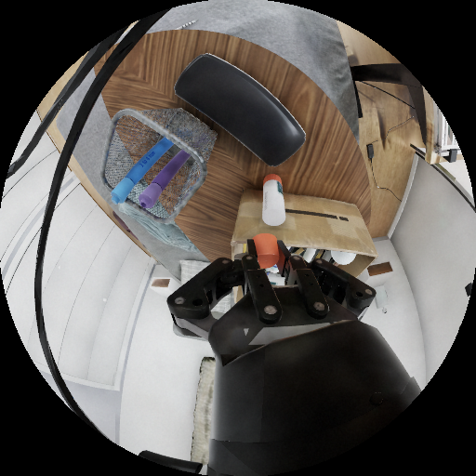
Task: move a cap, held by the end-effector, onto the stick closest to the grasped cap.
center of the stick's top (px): (274, 217)
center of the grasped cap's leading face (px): (264, 242)
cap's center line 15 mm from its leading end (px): (265, 253)
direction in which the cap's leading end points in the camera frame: [0.03, -0.76, 0.65]
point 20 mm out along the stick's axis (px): (274, 231)
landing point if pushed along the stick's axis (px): (264, 223)
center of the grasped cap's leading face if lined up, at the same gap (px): (274, 236)
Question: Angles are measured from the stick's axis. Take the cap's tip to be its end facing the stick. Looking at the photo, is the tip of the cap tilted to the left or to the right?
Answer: To the left.
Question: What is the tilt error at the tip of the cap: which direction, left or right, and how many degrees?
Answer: Left, 6°
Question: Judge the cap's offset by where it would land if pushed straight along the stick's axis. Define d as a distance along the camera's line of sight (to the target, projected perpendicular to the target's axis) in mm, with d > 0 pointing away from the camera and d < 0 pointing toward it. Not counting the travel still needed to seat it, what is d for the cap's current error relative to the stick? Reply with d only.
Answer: 9
